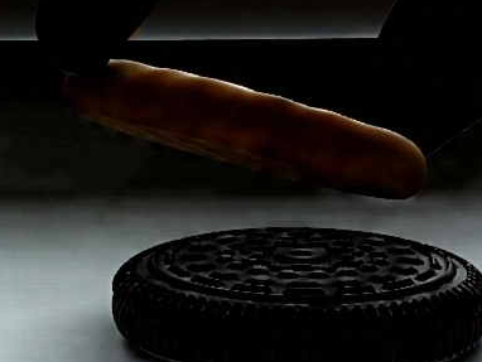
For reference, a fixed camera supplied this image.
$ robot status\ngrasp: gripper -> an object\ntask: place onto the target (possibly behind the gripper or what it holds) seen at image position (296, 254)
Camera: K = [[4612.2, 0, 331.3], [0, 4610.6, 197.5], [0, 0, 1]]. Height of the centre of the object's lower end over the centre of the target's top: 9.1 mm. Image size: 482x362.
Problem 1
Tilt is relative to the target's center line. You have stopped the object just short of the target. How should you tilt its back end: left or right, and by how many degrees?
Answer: Left, 14°
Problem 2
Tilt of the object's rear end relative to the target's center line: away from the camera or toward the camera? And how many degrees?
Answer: Away, 15°
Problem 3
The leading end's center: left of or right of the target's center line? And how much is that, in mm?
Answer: Left, 6.9 mm
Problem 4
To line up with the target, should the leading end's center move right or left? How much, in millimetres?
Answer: Right, 6.9 mm
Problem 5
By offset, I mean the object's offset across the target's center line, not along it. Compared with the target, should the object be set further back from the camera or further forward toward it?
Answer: Further forward
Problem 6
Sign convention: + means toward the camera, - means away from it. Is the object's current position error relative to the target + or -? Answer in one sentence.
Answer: The error is -.
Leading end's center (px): [239, 157]
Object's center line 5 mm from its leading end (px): [250, 117]
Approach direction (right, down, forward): [-0.02, 0.98, 0.22]
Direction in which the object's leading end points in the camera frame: [-0.26, 0.97, -0.05]
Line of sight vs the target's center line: 77°
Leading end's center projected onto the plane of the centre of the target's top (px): [238, 233]
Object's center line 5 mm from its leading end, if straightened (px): [240, 116]
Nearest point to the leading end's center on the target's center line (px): [298, 177]
